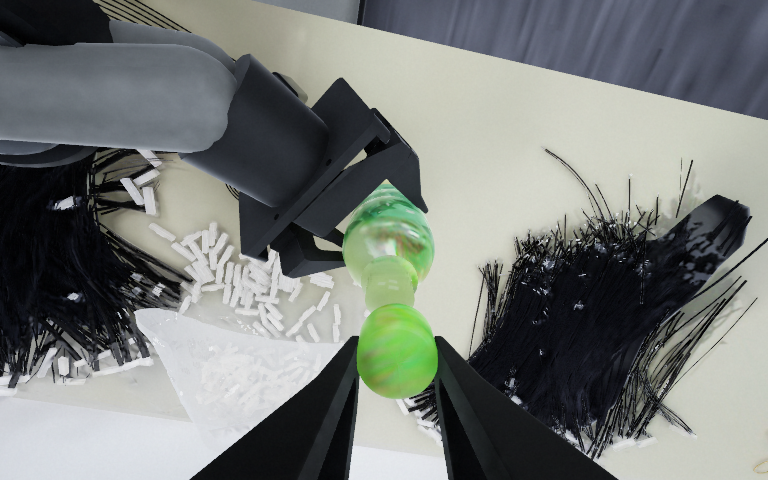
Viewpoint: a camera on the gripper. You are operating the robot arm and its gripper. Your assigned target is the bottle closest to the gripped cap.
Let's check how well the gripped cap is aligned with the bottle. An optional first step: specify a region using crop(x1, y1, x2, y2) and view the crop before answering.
crop(330, 250, 490, 410)
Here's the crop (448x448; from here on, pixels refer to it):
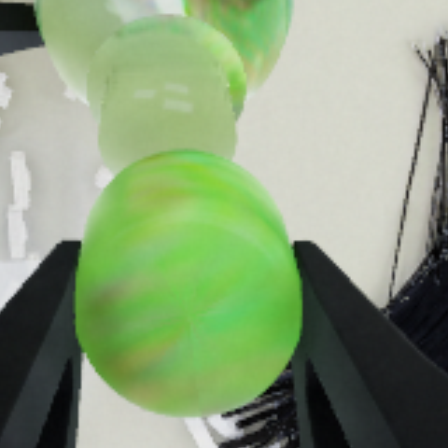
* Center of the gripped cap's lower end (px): (184, 244)
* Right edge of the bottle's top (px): (238, 139)
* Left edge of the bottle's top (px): (97, 141)
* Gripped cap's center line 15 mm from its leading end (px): (187, 297)
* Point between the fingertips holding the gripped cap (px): (186, 275)
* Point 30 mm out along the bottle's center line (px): (168, 263)
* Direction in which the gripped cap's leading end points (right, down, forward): [0.02, -0.12, 0.99]
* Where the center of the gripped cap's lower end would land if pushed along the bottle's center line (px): (181, 154)
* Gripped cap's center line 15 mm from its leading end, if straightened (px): (187, 323)
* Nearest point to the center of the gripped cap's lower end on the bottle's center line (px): (168, 229)
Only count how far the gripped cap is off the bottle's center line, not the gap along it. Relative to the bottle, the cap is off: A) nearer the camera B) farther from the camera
B
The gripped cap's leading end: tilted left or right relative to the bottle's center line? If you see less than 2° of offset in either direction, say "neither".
neither
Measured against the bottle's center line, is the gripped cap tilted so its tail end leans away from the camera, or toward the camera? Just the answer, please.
Toward
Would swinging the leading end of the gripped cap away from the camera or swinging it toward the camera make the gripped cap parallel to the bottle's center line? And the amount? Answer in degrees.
Toward, 15°
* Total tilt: 15°
